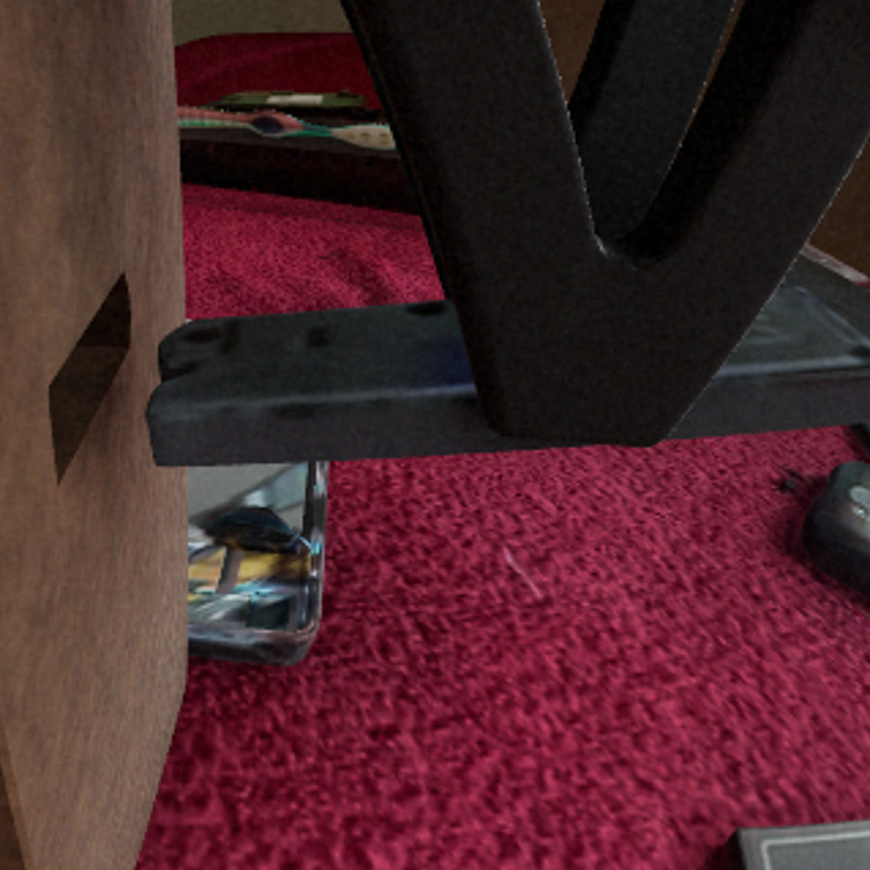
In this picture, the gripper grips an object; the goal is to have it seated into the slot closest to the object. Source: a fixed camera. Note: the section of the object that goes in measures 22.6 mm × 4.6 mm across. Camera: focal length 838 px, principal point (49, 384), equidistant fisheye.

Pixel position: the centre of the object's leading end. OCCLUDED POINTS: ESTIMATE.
(152, 386)

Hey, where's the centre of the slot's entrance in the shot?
(97, 361)

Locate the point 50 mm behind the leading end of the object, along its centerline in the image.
(697, 347)

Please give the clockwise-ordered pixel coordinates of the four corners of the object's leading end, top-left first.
(165, 325), (173, 367), (136, 461), (126, 411)

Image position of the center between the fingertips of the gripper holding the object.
(542, 370)

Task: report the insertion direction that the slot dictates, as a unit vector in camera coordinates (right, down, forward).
[-0.95, -0.06, 0.31]

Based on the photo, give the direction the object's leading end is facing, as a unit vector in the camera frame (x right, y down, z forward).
[-0.93, 0.07, 0.36]

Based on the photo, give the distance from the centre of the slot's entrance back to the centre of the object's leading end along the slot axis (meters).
0.005 m

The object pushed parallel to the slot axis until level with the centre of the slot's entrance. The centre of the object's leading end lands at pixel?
(100, 383)

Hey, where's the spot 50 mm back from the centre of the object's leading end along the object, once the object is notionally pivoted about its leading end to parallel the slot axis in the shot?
(686, 422)

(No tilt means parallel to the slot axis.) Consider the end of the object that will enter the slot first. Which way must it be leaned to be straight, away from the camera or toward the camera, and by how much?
Toward the camera, 3°

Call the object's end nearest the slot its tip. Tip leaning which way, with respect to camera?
Away from the camera.

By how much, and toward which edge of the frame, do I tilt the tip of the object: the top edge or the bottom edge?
7° toward the top edge

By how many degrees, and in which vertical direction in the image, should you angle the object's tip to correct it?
7° up

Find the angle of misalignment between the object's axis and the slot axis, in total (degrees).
8 degrees
